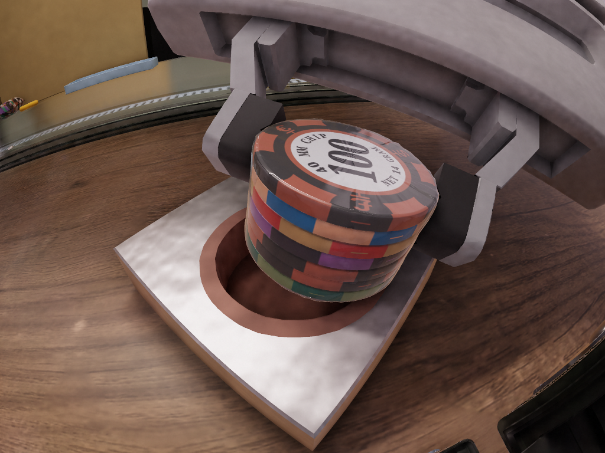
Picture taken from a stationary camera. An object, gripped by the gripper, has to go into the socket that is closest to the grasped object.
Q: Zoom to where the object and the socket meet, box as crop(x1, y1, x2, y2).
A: crop(170, 10, 520, 360)
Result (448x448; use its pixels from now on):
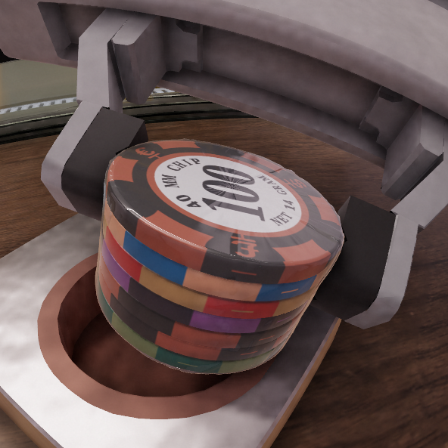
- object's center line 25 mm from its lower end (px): (231, 184)

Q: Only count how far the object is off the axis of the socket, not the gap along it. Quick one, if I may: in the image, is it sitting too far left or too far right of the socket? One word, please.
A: right
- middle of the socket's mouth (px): (160, 309)
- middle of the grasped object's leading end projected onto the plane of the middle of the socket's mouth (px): (196, 309)

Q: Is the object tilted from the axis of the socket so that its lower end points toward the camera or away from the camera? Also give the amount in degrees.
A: away, 1.0°

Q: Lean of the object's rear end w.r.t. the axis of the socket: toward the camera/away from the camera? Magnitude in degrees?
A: toward, 1.0°
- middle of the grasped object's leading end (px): (197, 293)

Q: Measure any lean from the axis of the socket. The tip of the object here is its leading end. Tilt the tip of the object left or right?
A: Right
